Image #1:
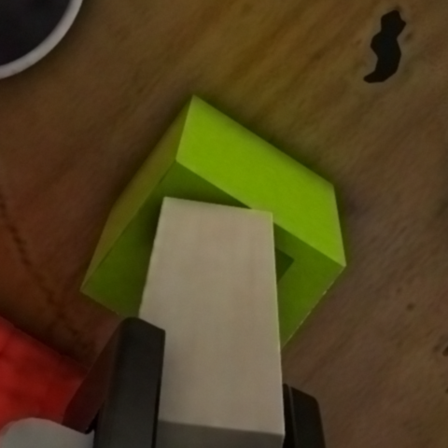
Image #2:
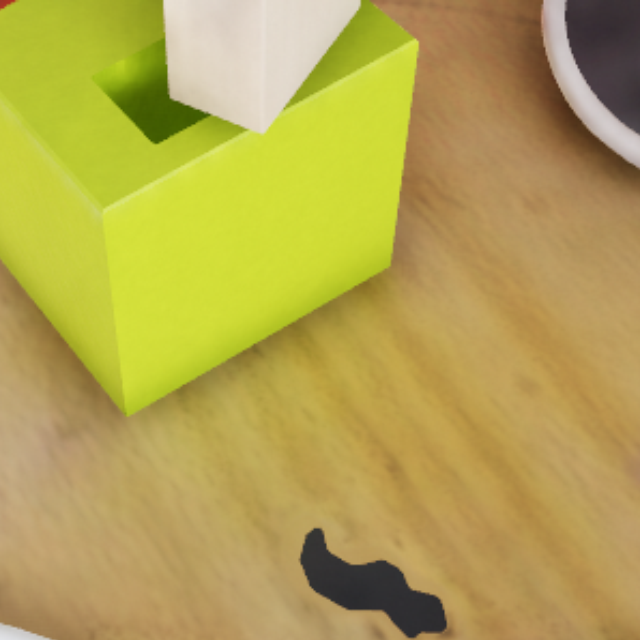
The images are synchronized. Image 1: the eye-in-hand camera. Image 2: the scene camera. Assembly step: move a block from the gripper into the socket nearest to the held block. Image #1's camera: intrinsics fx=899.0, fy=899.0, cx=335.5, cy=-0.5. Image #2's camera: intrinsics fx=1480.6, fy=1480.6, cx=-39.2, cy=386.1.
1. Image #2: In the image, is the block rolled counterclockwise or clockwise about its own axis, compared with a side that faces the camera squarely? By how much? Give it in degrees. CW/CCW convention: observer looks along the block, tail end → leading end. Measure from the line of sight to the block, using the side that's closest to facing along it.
clockwise, 29°

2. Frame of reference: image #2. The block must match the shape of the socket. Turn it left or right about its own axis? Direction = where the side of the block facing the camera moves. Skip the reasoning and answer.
left

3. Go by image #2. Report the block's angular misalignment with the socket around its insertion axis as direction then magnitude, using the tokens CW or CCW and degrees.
CCW 24

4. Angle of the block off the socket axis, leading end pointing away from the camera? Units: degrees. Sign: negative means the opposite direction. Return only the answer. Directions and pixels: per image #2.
1

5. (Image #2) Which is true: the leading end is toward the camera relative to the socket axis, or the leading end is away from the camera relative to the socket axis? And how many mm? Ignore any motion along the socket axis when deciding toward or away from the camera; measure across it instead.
away, 1.1 mm

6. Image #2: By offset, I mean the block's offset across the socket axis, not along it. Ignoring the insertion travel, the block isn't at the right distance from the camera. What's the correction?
Bring it closer to the camera.
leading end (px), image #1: (213, 231)
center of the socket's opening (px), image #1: (229, 255)
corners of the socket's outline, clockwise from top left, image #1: (200, 200), (295, 259), (257, 309), (162, 251)
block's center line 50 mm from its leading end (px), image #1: (202, 364)
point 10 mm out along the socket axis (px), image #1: (227, 278)
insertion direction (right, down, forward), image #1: [-0.07, -0.22, 0.97]
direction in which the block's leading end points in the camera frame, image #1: [-0.09, -0.21, 0.97]
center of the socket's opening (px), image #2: (207, 64)
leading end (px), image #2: (265, 53)
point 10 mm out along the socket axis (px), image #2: (206, 4)
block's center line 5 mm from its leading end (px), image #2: (265, 24)
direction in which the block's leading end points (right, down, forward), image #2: [0.16, 0.54, 0.83]
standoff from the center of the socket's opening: 0.5 mm
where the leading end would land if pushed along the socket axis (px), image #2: (265, 55)
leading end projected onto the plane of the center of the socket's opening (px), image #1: (213, 230)
